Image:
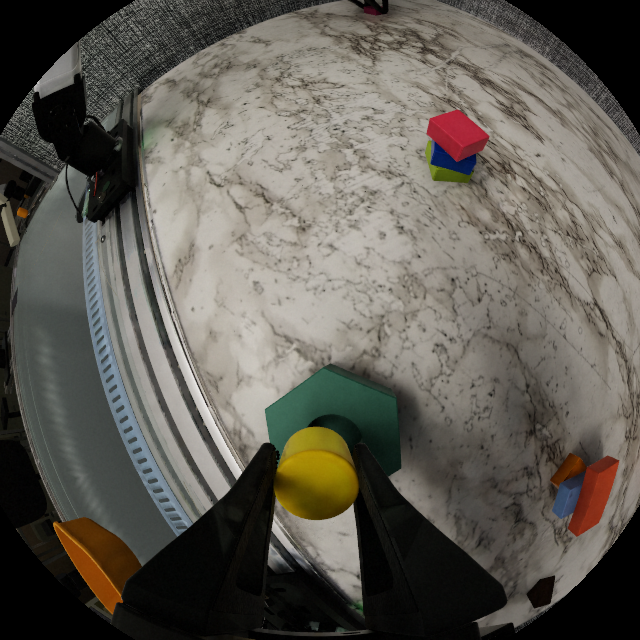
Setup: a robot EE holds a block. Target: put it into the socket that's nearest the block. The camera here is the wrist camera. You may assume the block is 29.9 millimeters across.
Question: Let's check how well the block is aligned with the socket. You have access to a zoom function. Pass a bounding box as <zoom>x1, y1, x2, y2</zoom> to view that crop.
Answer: <zoom>250, 360, 370, 480</zoom>
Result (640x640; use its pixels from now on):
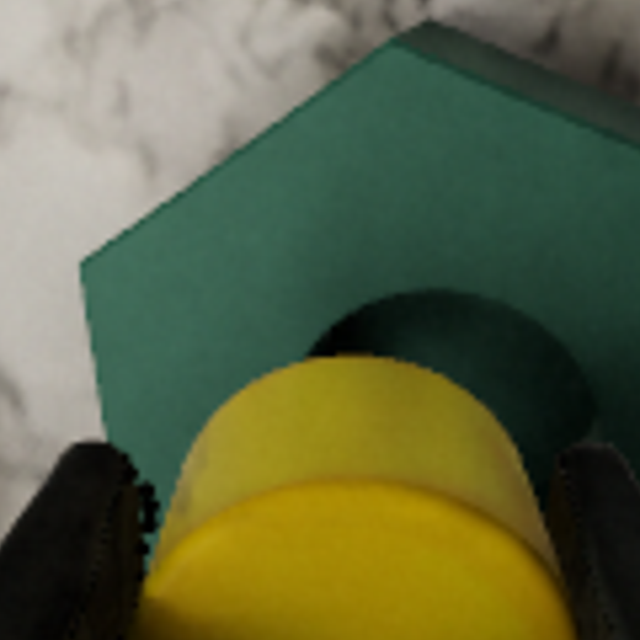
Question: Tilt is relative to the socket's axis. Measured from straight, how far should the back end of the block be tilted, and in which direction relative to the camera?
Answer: 5°, away from the camera
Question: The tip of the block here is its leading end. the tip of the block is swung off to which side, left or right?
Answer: left
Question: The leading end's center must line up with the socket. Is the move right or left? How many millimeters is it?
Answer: 4.7 mm right
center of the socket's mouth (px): (439, 438)
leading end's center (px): (353, 513)
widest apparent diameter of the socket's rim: 317 px
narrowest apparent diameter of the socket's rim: 283 px
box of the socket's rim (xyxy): [284, 290, 598, 575]
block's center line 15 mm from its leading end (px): (354, 587)
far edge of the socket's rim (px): (387, 565)
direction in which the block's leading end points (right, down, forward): [-0.02, 0.14, 0.99]
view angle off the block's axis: 23°
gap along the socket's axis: 20.1 mm
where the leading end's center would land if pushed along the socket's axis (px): (390, 432)
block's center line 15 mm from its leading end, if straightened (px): (317, 591)
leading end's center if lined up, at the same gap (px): (410, 521)
